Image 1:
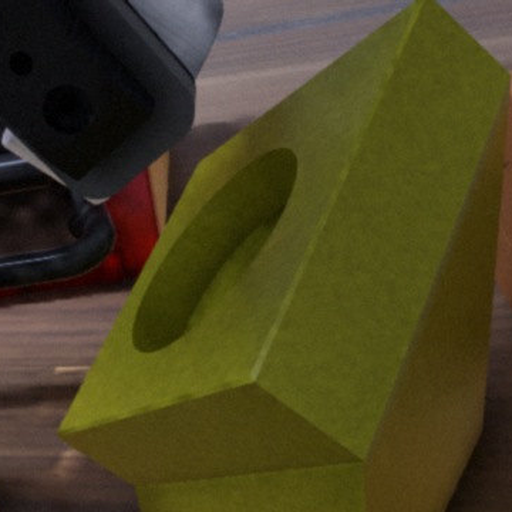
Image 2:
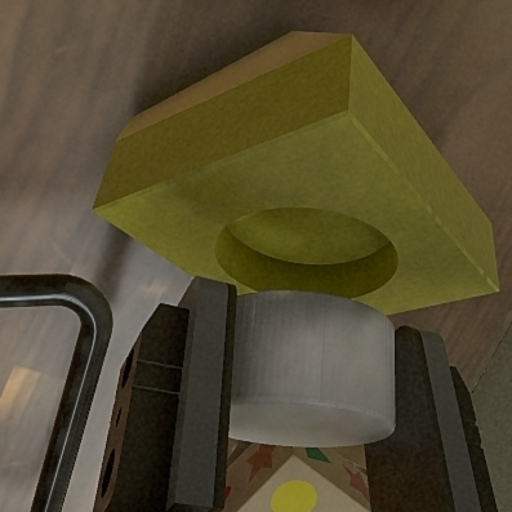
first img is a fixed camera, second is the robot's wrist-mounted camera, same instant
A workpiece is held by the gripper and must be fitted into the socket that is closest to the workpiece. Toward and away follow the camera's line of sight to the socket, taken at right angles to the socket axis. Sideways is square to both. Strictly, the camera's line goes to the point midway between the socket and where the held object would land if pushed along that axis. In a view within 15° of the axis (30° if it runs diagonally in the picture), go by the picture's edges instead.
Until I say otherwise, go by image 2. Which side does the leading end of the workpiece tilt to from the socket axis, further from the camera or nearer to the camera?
nearer
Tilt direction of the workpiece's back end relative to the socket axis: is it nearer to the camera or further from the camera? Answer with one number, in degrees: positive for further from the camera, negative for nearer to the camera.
4
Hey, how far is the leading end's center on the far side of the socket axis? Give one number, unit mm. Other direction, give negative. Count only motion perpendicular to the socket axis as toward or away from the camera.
-13.1
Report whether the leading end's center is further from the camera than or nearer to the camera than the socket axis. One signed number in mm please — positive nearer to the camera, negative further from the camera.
13.1
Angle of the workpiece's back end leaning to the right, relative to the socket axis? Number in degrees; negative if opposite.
1
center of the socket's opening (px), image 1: (208,251)
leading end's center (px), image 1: (153,106)
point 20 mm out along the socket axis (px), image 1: (118,182)
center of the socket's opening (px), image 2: (305,260)
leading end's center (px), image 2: (299,327)
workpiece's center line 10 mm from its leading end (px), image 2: (295,379)
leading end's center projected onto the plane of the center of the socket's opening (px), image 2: (308,229)
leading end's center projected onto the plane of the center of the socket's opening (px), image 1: (256,189)
